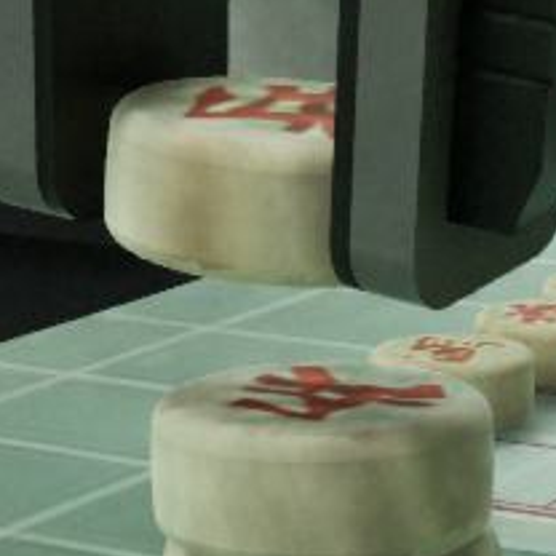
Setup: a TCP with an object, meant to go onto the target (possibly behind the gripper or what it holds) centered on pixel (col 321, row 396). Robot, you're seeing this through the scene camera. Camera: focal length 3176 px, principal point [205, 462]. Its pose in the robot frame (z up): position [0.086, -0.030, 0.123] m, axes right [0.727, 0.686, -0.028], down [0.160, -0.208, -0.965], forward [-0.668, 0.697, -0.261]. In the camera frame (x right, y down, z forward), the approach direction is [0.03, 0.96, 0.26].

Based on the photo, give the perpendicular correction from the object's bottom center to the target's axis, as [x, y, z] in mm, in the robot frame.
[2.4, 2.0, 0.0]
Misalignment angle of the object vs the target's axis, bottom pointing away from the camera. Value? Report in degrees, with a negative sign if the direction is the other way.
4
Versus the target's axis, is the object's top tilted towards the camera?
Yes
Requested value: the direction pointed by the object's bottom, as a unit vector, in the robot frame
[-0.12, -0.02, -0.99]
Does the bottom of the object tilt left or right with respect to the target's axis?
Left
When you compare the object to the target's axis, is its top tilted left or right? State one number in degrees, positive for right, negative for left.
6
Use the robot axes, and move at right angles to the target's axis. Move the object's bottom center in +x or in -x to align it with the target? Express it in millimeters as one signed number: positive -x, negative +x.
-2.4
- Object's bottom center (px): [275, 245]
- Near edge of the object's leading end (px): [274, 292]
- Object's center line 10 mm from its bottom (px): [286, 110]
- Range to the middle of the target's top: 23.3 cm
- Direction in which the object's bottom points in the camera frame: [-0.07, 0.94, 0.32]
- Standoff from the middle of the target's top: 11.3 mm
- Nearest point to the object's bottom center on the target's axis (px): [318, 244]
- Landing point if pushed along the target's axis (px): [278, 396]
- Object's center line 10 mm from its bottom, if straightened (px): [272, 108]
